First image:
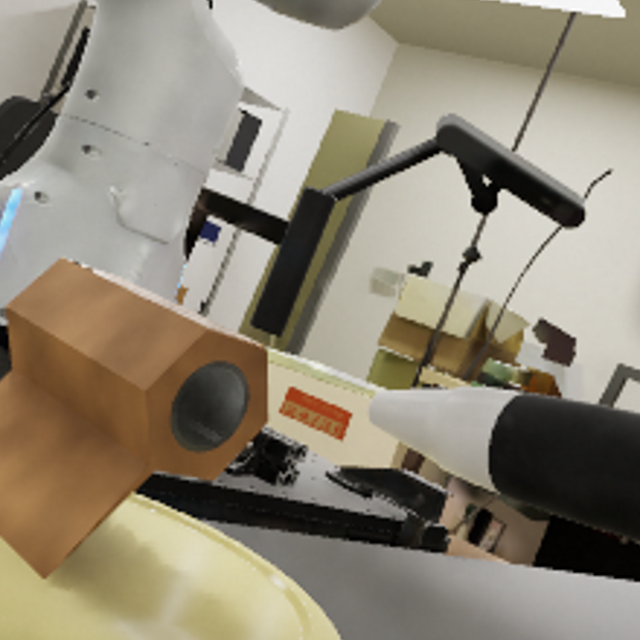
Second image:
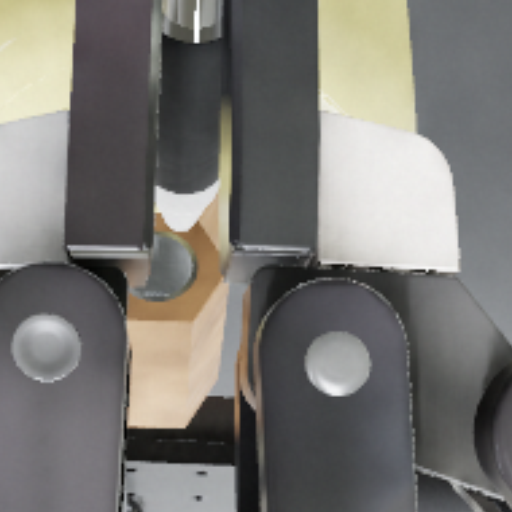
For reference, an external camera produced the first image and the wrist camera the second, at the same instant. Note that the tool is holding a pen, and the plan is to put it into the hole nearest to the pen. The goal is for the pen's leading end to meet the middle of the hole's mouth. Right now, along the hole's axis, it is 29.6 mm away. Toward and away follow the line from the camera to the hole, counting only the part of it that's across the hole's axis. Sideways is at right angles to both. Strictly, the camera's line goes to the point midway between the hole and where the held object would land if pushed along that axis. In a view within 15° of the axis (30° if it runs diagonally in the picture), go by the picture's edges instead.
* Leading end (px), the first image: (378, 408)
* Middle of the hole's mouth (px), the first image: (211, 407)
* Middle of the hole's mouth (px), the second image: (156, 265)
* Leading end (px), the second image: (180, 218)
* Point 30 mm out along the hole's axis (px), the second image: (159, 155)
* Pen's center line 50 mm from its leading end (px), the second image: (193, 17)
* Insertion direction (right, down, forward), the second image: [-0.02, 0.58, 0.81]
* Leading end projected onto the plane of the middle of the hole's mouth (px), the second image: (175, 322)
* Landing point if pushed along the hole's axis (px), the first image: (222, 332)
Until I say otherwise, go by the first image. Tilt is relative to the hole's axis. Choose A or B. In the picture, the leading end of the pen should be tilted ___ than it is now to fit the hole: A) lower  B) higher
B
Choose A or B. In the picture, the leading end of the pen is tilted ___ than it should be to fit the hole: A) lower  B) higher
A
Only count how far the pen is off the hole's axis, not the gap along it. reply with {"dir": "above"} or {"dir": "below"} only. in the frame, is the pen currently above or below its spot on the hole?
{"dir": "above"}
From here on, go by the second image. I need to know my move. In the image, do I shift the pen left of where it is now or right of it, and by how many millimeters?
Left of it, 3.1 mm
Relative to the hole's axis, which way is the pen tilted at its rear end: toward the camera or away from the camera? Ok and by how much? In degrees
Toward, 9°
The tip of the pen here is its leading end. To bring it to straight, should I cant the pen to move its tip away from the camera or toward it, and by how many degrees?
Tip toward the camera, 9°
